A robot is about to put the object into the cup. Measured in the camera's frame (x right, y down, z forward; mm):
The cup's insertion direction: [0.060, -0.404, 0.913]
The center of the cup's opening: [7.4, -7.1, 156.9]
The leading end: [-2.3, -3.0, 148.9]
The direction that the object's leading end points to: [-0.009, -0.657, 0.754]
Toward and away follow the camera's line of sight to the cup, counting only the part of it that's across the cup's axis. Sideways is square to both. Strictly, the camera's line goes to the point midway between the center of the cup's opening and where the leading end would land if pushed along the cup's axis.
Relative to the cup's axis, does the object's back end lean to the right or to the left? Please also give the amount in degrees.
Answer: 6° right
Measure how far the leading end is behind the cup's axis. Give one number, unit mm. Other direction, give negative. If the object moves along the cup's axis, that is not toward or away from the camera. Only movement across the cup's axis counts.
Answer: 1
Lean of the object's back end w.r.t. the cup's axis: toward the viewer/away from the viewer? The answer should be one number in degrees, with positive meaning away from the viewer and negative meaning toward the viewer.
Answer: 17
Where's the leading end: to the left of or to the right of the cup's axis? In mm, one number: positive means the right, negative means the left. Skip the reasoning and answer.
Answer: -9
